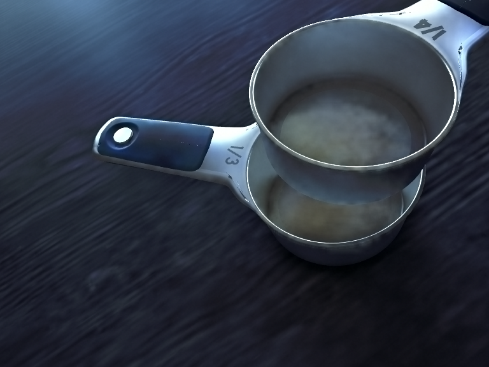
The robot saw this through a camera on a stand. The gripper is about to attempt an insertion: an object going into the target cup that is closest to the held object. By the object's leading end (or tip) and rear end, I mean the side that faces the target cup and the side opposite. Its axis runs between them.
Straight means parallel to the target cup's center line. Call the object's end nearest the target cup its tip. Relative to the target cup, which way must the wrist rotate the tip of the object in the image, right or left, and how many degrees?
Right, 5 degrees

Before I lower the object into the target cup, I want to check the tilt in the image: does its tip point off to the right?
No

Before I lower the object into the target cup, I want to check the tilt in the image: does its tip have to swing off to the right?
Yes

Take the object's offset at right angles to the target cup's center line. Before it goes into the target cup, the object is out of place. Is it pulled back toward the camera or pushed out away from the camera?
Pushed out

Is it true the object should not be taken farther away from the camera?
Yes

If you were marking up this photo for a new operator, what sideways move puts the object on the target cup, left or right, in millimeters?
Left, 5 mm

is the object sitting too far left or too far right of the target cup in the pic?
too far right

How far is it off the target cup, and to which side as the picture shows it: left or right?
5 mm to the right
